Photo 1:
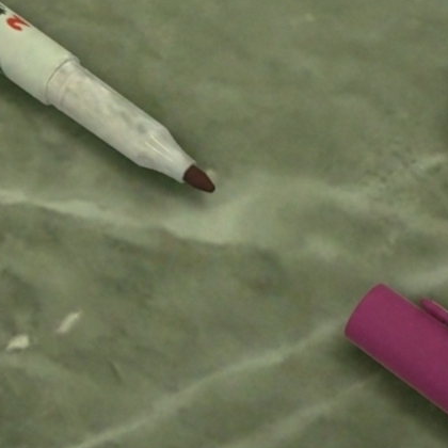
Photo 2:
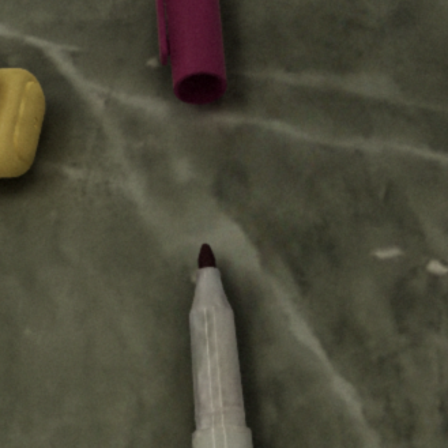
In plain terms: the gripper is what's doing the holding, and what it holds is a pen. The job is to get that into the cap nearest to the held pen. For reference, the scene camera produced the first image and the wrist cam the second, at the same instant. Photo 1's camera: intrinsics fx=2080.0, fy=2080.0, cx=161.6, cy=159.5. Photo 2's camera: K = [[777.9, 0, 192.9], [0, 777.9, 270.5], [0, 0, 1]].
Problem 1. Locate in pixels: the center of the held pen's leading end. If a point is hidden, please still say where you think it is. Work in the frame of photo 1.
(214, 190)
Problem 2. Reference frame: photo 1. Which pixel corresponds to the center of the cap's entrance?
(364, 309)
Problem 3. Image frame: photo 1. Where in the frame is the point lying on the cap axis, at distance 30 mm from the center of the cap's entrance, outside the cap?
(222, 208)
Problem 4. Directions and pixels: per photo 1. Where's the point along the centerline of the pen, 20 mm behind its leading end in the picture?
(125, 127)
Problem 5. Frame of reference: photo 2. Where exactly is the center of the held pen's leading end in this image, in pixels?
(205, 244)
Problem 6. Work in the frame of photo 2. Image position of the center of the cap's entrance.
(200, 89)
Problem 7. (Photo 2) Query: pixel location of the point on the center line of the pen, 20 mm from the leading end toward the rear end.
(214, 346)
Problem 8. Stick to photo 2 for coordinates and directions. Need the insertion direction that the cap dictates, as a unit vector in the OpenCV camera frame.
[-0.07, -0.91, 0.40]
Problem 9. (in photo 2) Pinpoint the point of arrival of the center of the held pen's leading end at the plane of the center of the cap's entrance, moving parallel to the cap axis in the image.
(191, 94)
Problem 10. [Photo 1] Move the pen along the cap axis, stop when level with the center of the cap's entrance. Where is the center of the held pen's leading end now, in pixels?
(372, 303)
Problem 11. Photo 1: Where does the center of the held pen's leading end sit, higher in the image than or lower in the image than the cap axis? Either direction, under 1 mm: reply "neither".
higher
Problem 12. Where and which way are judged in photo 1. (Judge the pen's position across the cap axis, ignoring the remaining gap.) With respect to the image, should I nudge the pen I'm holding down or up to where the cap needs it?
down
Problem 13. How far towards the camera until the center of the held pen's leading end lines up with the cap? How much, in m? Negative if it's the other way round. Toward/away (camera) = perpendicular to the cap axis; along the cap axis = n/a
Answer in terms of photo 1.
0.0018
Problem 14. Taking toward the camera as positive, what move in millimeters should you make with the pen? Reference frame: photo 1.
1.8 mm
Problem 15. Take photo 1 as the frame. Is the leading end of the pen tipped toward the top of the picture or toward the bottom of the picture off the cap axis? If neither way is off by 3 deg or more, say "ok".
ok
